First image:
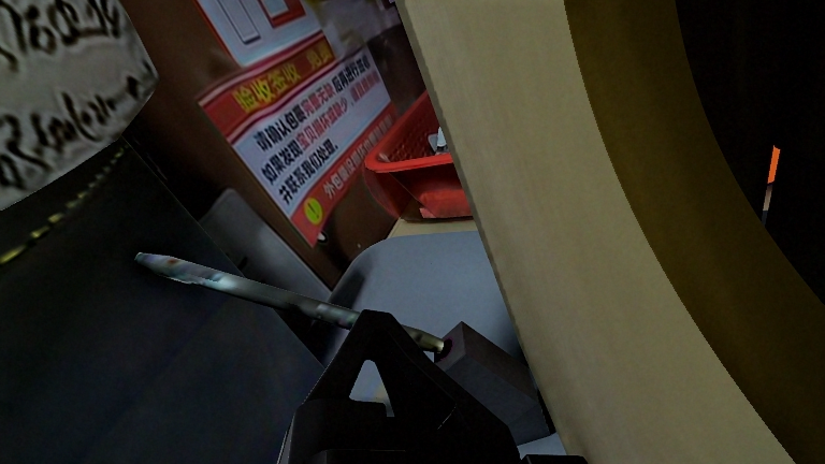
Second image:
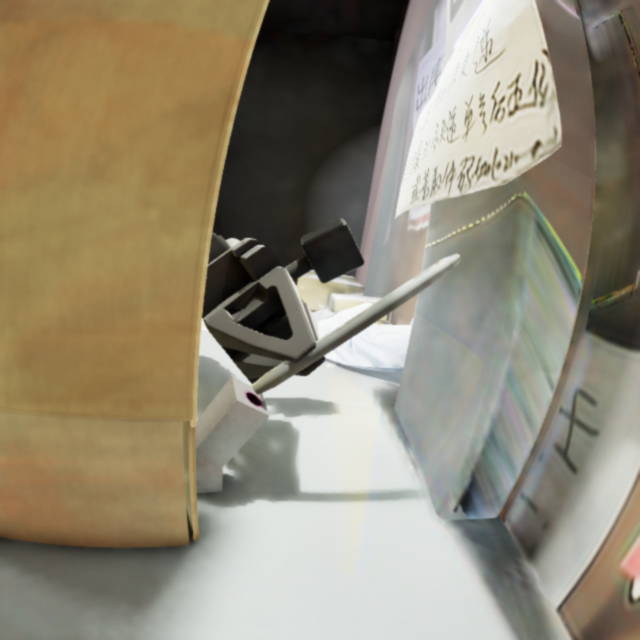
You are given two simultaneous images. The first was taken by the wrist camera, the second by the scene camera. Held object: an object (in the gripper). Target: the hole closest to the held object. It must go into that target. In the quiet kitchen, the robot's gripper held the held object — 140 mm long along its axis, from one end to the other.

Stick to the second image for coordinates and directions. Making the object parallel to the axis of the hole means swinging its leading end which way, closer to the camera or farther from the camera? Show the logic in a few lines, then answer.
If it were straight, the object would be seen about 67° from end-on
It's seen about 78° from end-on
Its rear end leans 78 - 67 = 11° farther from the camera, so its leading end points closer to the camera
Final answer: farther
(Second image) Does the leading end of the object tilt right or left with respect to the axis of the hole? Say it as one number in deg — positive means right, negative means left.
-17
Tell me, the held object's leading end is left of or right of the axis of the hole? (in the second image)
left
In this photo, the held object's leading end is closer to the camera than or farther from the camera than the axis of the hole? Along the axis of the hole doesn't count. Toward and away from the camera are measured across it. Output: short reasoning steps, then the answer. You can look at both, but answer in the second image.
The second image: leading end at (255, 389), hole at (253, 399)
The first image: leading end at (441, 346), hole at (445, 348)
Let g be the gap along the axis, d the offset away from the second image's camera, and s the offset to the right in the second image
s ≈ -2.7 mm
In the second image it looks 4.3 mm out along the axis: 0.91 g + 0.42 d = 4.3
In the first image it looks 0.1 mm across the axis (down is positive): 0.91 d + 0.42 s = 0.1
Solving: g = 4.1 mm, d = 1.4 mm
Final answer: farther
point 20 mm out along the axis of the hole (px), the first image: (413, 327)
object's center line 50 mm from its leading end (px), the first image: (339, 316)
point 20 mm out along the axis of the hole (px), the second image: (276, 372)
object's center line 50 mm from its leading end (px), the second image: (333, 340)
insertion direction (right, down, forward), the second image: [-0.64, 0.76, 0.12]
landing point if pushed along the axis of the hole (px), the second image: (250, 395)
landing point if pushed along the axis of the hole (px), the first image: (447, 350)
